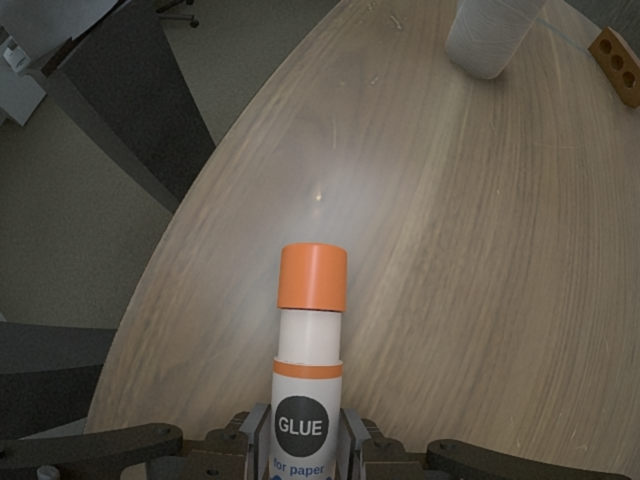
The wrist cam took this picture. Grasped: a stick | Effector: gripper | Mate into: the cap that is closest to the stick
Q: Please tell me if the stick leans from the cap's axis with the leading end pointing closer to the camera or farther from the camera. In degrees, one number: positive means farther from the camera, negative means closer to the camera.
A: 0
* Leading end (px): x=311, y=311
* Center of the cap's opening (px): x=311, y=310
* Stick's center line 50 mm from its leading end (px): x=304, y=427
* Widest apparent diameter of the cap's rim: 62 px
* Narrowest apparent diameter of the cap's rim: 2 px
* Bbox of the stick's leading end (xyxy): [281, 309, 341, 313]
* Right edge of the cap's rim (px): x=342, y=311
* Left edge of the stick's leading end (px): x=281, y=309
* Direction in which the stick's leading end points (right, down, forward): [0.06, -0.96, 0.27]
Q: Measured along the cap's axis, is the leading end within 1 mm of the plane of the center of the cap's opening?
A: Yes
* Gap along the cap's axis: 0.6 mm
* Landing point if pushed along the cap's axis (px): x=311, y=310
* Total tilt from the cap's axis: 0°
